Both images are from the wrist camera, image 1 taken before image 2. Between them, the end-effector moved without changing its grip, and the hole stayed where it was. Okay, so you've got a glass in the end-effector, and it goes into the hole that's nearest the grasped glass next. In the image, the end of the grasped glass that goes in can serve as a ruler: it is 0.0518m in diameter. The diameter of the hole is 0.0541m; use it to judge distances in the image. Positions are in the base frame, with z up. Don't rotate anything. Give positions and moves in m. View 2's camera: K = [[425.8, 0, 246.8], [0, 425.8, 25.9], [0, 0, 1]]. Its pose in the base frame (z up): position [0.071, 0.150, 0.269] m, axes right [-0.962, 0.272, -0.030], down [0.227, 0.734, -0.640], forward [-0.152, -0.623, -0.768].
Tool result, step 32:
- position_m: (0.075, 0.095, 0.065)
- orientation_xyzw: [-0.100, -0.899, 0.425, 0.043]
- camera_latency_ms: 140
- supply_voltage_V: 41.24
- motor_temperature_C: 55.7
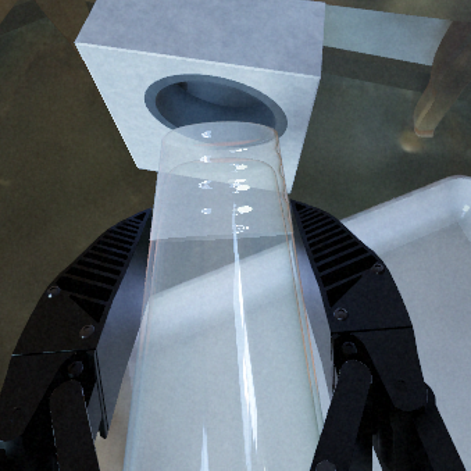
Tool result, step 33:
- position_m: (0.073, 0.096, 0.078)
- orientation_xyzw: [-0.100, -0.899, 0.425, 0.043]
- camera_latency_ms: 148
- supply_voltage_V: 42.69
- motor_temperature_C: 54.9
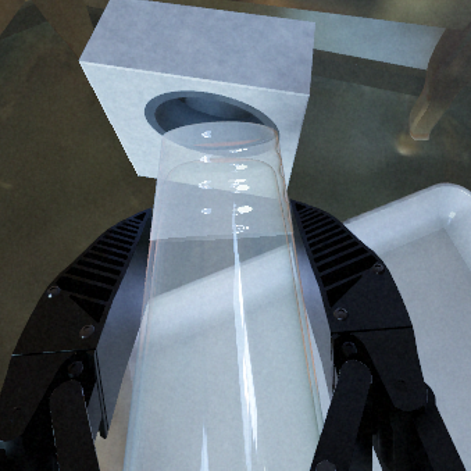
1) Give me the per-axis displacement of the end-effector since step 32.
(-0.002, 0.001, 0.013)
